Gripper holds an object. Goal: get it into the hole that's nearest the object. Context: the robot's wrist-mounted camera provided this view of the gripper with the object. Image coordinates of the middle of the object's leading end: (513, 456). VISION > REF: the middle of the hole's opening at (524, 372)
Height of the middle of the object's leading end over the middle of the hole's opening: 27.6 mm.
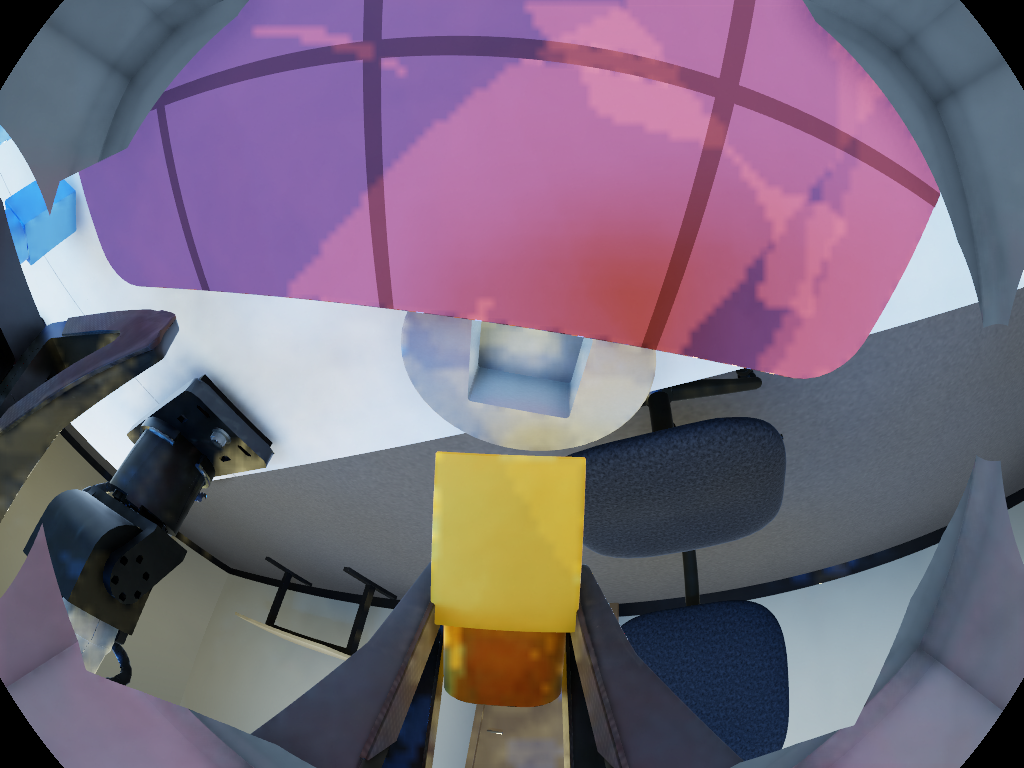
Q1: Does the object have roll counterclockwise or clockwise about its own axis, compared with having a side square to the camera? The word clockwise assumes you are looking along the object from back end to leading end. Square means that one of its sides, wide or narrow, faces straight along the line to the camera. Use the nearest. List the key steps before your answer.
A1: Across its leading end, its midline runs from (449, 453) to (577, 458)
Square to the camera, that would run from (448, 453) to (577, 458)
So it's rolled about 2° counterclockwise
=> Counterclockwise

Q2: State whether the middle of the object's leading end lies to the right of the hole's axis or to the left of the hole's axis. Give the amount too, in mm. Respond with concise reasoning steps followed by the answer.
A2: Leading end at (513, 456), hole at (524, 372)
Gap along the axis ≈ 27.6 mm
Pushed straight in, it lands at (526, 378)
Its miss has a component of 2.7 px right
Scale that way ≈ 3.55 px/mm
Offset = 2.7 / 3.55 = 0.8 mm
=> Right, 0.8 mm

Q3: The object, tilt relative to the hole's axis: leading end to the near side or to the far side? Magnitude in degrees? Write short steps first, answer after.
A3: If it were straight, the object would be seen about 54° from end-on
It's seen about 89° from end-on
Its back end leans 89 - 54 = 35° to the far side, so its leading end points to the near side
=> Near side, 35°

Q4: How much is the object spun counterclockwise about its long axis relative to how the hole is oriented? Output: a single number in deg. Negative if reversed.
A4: 6

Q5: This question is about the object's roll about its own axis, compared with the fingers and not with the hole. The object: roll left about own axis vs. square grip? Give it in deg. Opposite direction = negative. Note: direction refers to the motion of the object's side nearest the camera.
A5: 2

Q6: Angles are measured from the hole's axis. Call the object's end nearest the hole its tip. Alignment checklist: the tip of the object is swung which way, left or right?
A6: left

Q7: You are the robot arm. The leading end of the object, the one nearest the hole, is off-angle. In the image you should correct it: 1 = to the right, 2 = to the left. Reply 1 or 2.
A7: 1

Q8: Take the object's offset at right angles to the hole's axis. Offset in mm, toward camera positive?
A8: -2.2 mm

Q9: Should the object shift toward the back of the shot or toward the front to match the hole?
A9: Toward the front
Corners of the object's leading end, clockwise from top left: (434, 451), (586, 457), (571, 460), (459, 455)
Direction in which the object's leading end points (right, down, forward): [0.04, -0.98, 0.20]
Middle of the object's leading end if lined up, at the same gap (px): (510, 450)
